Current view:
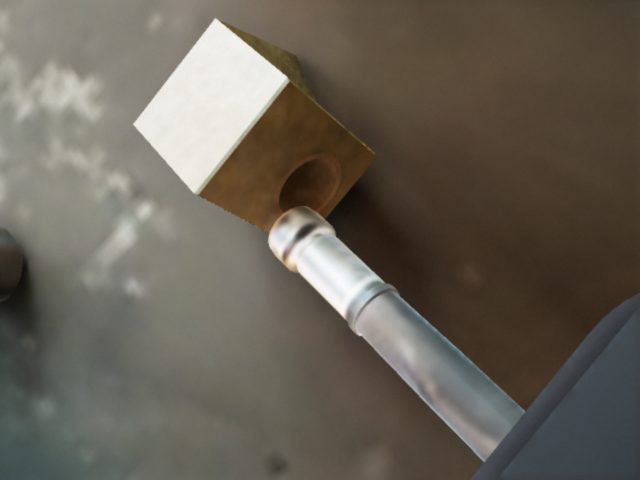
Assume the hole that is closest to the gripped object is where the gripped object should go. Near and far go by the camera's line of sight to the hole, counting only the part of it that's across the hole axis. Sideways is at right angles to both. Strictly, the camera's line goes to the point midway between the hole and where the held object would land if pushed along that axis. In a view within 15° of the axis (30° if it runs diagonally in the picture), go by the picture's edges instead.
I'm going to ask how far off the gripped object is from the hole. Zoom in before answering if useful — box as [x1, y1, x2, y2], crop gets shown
[150, 50, 460, 360]
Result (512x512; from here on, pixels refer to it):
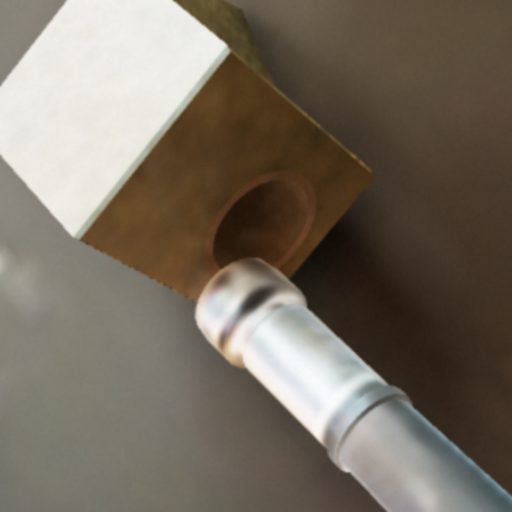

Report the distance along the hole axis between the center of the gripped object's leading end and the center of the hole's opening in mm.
1.3 mm

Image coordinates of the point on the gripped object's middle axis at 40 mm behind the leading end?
[421, 478]

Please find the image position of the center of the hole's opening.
[261, 229]

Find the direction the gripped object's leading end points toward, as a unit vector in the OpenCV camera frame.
[-0.59, -0.56, 0.58]

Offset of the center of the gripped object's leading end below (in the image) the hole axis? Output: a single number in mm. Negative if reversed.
+9.2

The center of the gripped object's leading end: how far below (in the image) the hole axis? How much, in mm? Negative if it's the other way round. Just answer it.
+9.2

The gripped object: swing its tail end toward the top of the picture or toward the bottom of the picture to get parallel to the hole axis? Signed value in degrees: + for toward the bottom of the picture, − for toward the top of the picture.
+1.3

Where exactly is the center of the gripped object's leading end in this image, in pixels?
[230, 292]

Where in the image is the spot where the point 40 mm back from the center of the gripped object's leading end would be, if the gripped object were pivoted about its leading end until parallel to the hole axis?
[416, 484]
